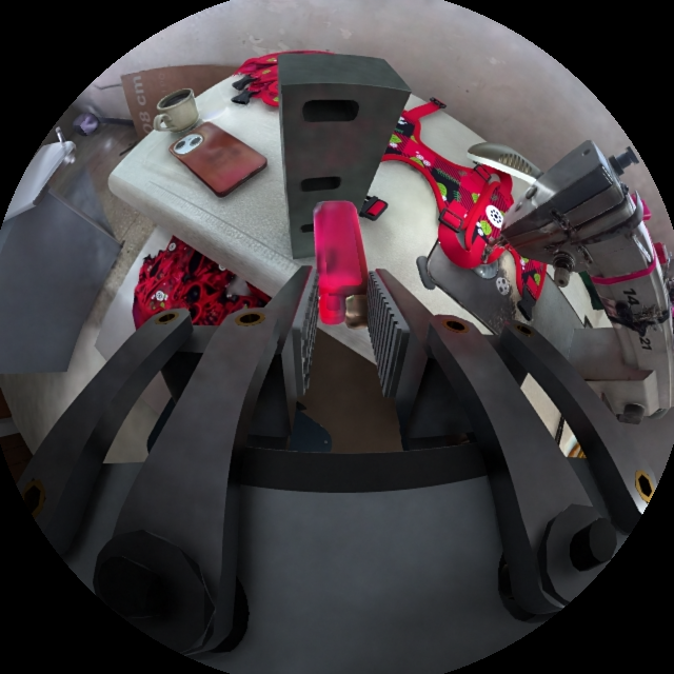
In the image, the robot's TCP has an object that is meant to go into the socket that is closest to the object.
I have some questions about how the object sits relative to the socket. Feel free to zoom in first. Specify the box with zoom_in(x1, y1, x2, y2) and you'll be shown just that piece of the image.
zoom_in(220, 140, 480, 400)
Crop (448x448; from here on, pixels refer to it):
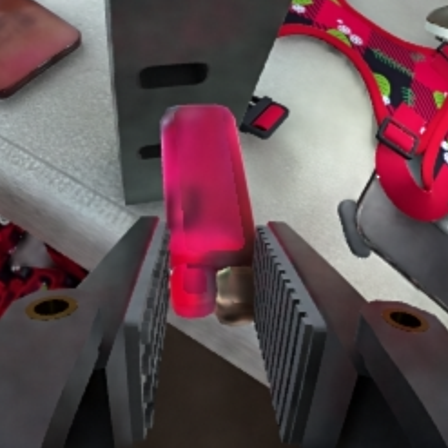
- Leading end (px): (196, 113)
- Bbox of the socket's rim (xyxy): [138, 62, 208, 88]
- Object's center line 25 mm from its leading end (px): (202, 167)
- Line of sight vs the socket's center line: 51 degrees
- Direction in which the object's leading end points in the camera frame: [-0.09, -0.95, 0.29]
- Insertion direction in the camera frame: [-0.19, -0.98, 0.05]
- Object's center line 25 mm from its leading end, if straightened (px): (210, 177)
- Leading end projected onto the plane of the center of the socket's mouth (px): (185, 68)
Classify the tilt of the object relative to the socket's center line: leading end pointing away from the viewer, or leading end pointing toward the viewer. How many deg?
14 degrees away
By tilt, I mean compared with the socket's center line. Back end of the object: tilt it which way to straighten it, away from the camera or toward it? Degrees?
Away from the camera, 14°
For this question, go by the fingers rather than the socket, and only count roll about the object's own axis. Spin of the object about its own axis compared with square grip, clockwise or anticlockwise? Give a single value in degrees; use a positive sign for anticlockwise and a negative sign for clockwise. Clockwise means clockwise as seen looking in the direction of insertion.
-1
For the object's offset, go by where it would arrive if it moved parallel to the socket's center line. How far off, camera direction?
2.6 mm too close to the camera.
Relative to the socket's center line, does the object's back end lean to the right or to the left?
Left
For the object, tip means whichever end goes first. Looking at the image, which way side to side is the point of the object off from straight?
Right
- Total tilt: 15 degrees
